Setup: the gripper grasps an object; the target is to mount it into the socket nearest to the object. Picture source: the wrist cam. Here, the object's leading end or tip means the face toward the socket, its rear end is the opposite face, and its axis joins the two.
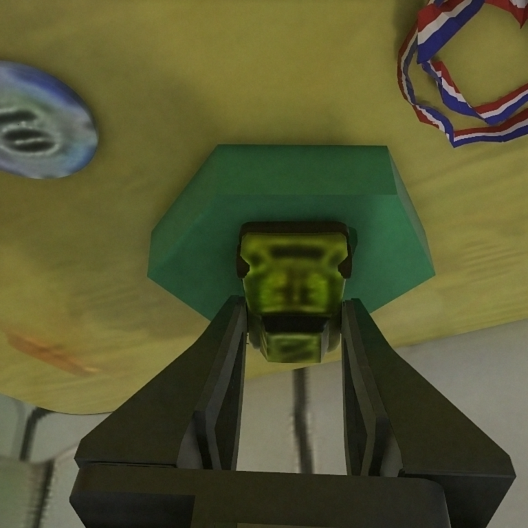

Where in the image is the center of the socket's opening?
[293, 277]
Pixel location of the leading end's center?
[294, 279]
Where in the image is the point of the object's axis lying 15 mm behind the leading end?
[293, 316]
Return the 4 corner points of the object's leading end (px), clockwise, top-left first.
[235, 218], [352, 218], [340, 327], [249, 326]
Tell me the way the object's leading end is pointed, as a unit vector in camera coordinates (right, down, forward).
[0.05, -0.77, 0.64]
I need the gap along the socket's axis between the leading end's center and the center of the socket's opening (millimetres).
4.5
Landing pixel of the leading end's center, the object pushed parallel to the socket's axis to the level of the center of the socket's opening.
[293, 267]
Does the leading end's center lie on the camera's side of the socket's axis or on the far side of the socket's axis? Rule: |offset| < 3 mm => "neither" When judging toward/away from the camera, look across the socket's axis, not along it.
Camera's side
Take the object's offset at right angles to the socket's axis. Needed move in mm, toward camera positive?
-6.3 mm
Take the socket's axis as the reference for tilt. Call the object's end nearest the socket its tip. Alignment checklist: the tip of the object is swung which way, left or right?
right
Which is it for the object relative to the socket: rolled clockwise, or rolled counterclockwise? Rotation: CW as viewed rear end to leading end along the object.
Counterclockwise
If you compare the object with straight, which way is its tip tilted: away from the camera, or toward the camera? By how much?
Away from the camera, 8.0 degrees
